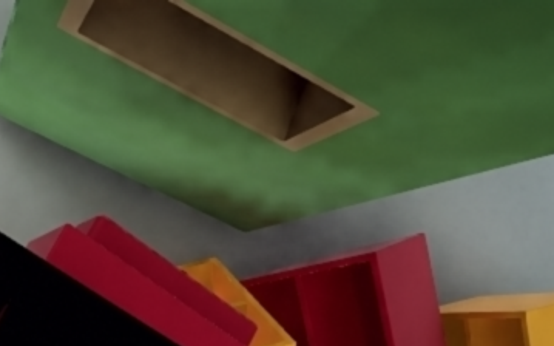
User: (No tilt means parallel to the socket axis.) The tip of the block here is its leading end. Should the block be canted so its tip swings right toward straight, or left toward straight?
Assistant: Left
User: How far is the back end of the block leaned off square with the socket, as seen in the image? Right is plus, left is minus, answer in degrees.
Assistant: -7.9°
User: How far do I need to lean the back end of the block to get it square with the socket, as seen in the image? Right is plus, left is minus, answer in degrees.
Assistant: 7.9°
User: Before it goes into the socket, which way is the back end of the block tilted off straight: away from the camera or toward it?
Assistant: The back end is tilted 7.0° toward the camera.
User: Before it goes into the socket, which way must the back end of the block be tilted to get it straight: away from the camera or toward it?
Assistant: The back end must be tilted 7.0° away from the camera.
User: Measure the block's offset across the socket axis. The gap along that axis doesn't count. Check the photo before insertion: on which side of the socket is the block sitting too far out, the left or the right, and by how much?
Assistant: The right, 4.5 mm
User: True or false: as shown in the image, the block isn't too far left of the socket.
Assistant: True
